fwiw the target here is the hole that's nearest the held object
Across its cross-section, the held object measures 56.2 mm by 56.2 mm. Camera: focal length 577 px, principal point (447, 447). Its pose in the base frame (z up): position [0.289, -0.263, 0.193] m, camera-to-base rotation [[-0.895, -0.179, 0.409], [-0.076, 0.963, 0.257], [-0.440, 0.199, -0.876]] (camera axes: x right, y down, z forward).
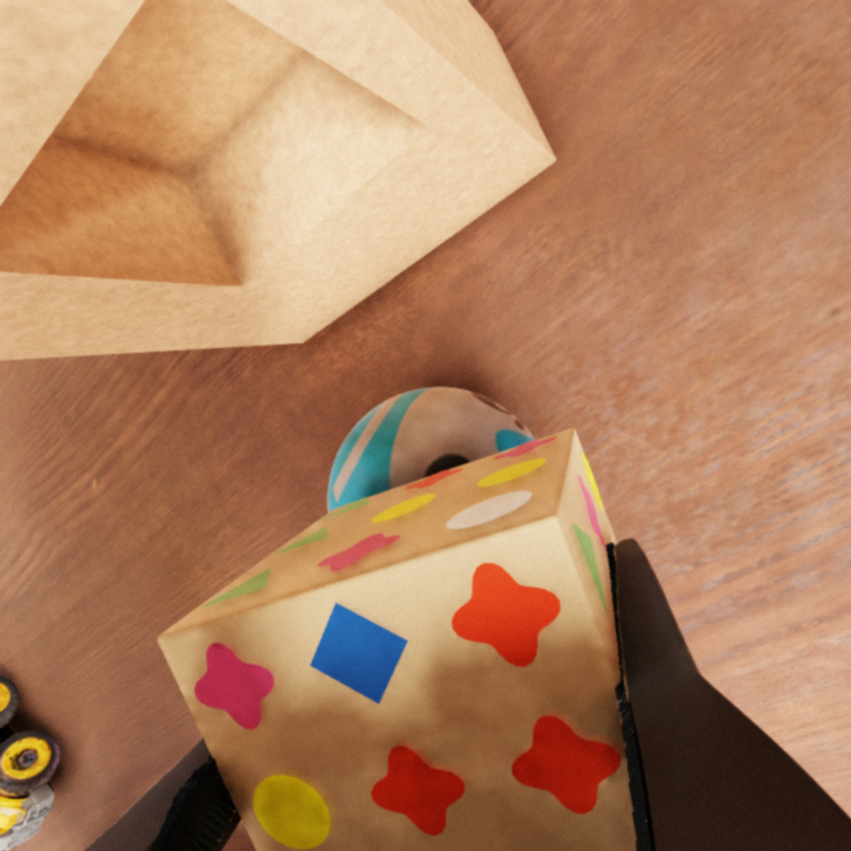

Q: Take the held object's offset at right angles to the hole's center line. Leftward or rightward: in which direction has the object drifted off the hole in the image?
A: Rightward
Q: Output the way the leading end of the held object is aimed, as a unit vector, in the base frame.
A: [0.45, -0.89, 0.06]
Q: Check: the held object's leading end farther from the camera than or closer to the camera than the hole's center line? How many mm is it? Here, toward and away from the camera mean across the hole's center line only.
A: closer, 3 mm
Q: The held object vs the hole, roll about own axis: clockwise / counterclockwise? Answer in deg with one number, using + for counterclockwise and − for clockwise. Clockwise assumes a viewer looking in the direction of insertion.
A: -11
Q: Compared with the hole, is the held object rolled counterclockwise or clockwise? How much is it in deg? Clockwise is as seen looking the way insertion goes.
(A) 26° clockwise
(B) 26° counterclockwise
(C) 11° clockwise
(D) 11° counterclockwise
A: C
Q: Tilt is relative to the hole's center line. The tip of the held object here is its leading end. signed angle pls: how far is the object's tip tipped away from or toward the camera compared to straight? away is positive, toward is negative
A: -7°
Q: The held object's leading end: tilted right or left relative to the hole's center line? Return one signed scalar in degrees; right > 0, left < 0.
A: 4
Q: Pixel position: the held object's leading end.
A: (403, 507)
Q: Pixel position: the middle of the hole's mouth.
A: (221, 190)
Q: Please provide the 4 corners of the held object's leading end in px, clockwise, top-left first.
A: (150, 632), (332, 506), (573, 423), (556, 509)
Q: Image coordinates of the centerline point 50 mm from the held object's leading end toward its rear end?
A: (511, 776)
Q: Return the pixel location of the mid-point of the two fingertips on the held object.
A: (466, 611)
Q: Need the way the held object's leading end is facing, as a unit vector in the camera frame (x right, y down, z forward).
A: [-0.36, -0.93, -0.10]
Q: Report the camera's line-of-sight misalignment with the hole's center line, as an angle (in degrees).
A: 60°
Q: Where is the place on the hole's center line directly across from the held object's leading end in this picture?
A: (380, 518)
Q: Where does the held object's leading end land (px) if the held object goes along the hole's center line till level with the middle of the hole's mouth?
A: (240, 171)
